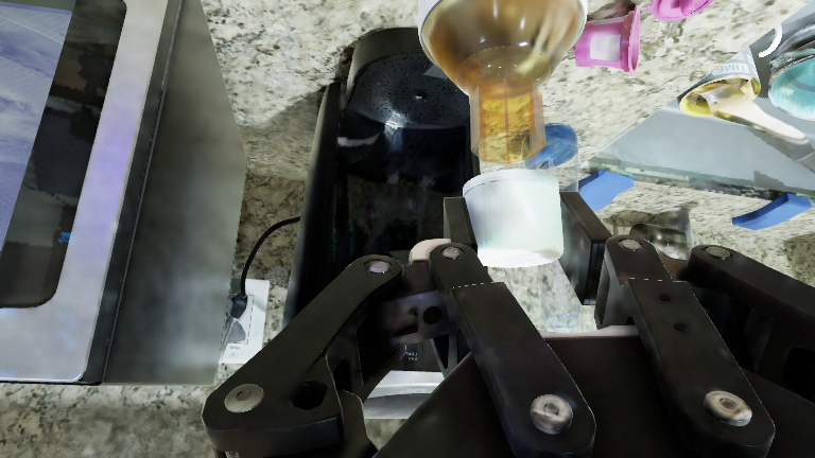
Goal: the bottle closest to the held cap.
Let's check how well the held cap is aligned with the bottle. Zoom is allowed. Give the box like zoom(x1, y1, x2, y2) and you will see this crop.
zoom(360, 50, 630, 320)
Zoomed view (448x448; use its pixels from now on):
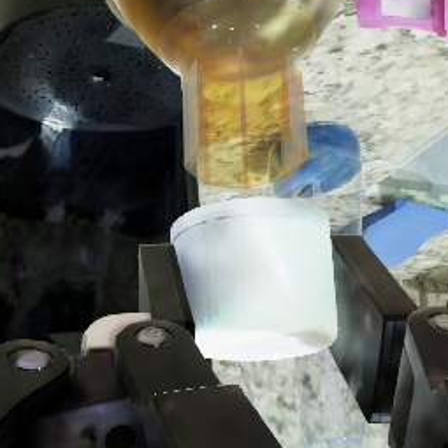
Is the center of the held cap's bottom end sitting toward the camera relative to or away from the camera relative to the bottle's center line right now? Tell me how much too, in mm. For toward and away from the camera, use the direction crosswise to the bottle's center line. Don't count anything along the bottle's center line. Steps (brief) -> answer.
Leading end at (248, 228), bottle at (245, 163)
Gap along the axis ≈ 19.0 mm
Pushed straight on, it lands at (244, 145)
Its miss has a component of 17.8 px toward the camera
Scale that way ≈ 2.19 px/mm
Offset = 17.8 / 2.19 = 8.1 mm
So: toward, 8.1 mm
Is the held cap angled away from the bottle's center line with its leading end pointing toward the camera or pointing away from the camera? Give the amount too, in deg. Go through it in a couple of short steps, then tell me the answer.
If it were straight, the held cap would be seen about 67° from end-on
It's seen about 68° from end-on
Its rear end leans 68 - 67 = 1° away from the camera, so its leading end points toward the camera
So: toward, 1°
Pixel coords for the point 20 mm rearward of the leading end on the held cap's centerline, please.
(251, 322)
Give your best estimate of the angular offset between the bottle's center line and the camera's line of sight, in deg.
63°
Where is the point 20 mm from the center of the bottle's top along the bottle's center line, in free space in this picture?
(249, 247)
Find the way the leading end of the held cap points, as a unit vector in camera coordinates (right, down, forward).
[0.03, -0.95, 0.30]
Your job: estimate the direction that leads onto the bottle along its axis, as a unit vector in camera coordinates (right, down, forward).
[0.02, -0.95, 0.31]
